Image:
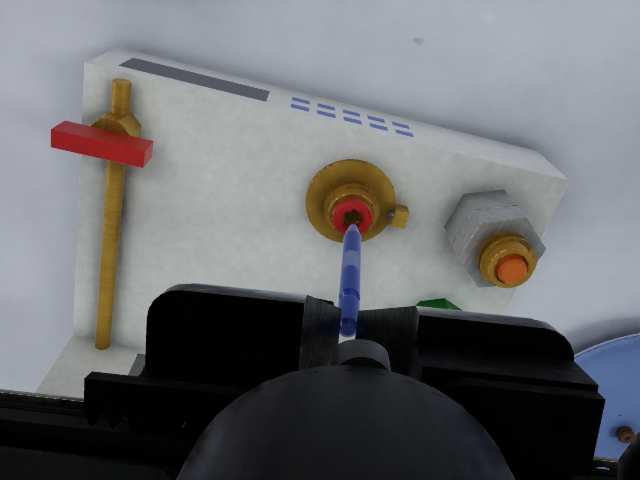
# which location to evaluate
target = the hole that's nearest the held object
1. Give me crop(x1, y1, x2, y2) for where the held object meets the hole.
crop(290, 190, 390, 290)
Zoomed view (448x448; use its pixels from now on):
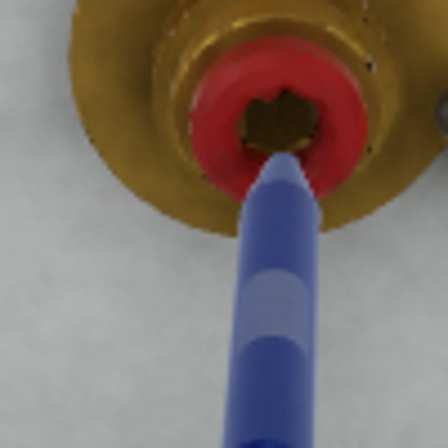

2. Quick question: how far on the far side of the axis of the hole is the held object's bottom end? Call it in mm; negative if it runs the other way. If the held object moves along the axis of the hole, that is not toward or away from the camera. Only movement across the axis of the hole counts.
2.4

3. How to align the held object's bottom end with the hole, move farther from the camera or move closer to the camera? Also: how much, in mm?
closer, 2.4 mm

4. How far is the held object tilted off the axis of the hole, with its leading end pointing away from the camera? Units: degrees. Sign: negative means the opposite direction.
1

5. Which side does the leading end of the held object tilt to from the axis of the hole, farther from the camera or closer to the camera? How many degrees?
farther, 1°

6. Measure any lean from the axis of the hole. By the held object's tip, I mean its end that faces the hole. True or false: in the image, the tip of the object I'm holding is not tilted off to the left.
True
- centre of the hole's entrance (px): [279, 136]
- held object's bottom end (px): [282, 167]
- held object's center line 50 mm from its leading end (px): [268, 429]
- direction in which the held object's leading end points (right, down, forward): [0.08, -0.46, 0.89]
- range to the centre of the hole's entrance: 24.7 cm
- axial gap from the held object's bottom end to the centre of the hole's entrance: 2.3 mm
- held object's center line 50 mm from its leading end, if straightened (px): [313, 434]
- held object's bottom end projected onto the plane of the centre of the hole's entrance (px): [281, 157]
